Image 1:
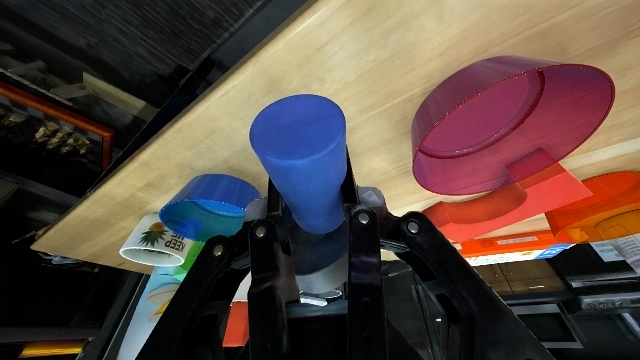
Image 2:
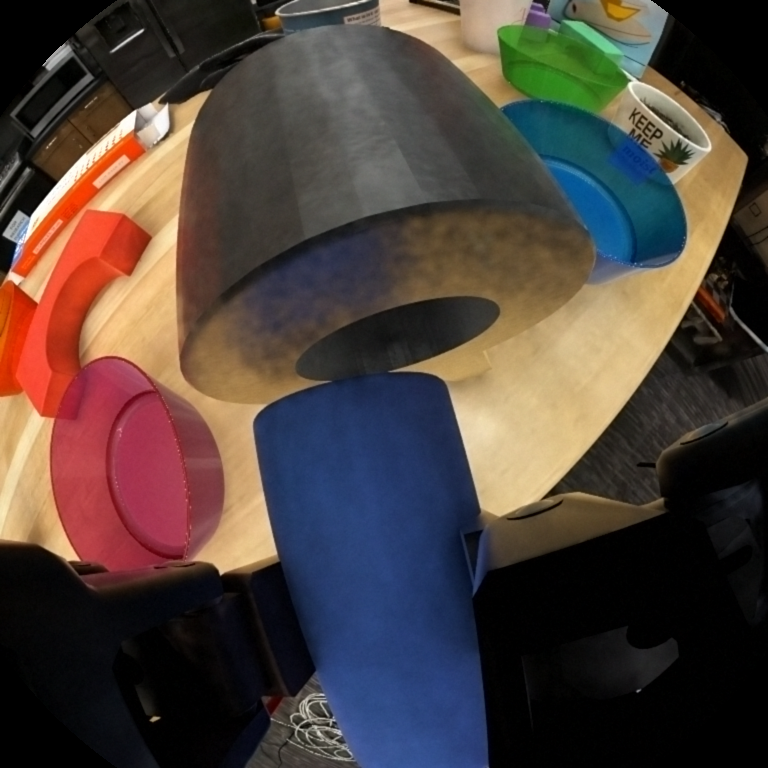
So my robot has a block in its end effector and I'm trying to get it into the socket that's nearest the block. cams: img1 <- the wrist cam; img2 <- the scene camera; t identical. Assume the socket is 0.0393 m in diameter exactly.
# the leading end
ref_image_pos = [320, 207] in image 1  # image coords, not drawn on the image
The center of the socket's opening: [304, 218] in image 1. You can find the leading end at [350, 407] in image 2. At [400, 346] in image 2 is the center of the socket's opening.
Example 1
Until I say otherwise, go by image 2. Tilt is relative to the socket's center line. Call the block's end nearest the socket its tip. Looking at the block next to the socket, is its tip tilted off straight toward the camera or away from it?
Its tip is tilted off away from the camera.
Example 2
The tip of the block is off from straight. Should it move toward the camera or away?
toward
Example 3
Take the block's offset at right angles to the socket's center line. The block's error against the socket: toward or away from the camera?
Away
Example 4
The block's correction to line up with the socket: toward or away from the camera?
Toward
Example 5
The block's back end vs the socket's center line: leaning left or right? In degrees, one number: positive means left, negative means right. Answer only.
2
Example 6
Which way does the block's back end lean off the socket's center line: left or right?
Left
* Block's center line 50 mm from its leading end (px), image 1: [307, 164]
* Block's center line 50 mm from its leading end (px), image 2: [409, 646]
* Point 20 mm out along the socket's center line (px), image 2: [431, 451]
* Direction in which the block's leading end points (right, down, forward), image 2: [-0.23, -0.93, 0.28]
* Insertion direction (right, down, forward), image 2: [-0.27, -0.95, 0.17]
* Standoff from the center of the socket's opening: 7.8 mm
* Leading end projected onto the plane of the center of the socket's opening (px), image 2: [340, 369]
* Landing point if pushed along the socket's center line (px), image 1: [321, 213]
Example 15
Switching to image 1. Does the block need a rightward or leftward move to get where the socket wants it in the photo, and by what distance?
Leftward, 12.8 mm
